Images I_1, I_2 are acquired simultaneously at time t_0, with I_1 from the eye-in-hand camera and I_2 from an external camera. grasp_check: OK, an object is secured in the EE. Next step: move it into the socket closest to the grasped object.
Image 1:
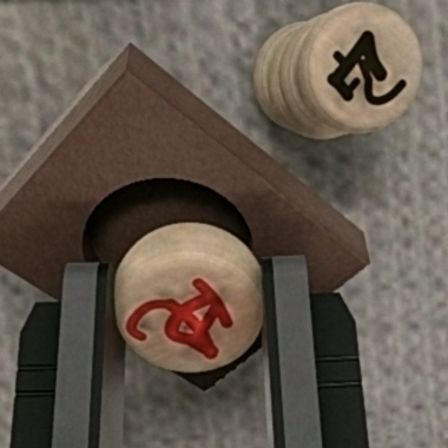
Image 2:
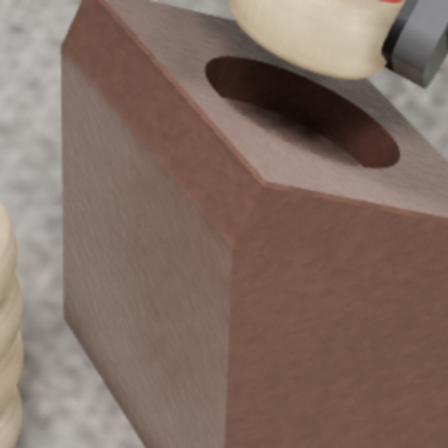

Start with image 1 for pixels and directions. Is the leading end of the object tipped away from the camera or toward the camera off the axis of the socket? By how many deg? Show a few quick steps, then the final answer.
If it were straight, the object would be seen about 39° from end-on
It's seen about 34° from end-on
Its tail end leans 39 - 34 = 5° toward the camera, so its leading end points away from the camera
Answer: away, 5°
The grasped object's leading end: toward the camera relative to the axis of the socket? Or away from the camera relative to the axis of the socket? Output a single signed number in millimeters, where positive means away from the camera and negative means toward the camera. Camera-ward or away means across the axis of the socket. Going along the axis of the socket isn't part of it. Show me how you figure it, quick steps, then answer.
Image 1: leading end at (190, 279), socket at (167, 250)
Image 2: leading end at (303, 38), socket at (303, 111)
Let g be the gap along the axis, d the offset away from image 1's camera, and s the offset to the right in image 1
s ≈ 4.3 mm
In image 1 it looks 4.6 mm out along the axis: 0.6 g + 0.8 d - 0.02 s = 4.6
In image 2 it looks 9.2 mm out along the axis: 0.95 g + 0.3 d + 0.07 s = 9.2
Solving: g = 9.9 mm, d = -1.5 mm
Answer: -1.5
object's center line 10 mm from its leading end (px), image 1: (189, 314)
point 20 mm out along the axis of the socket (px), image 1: (162, 325)
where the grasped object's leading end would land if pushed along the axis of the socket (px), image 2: (273, 98)
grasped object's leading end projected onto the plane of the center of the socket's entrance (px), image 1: (192, 244)
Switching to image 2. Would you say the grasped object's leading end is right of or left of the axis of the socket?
left
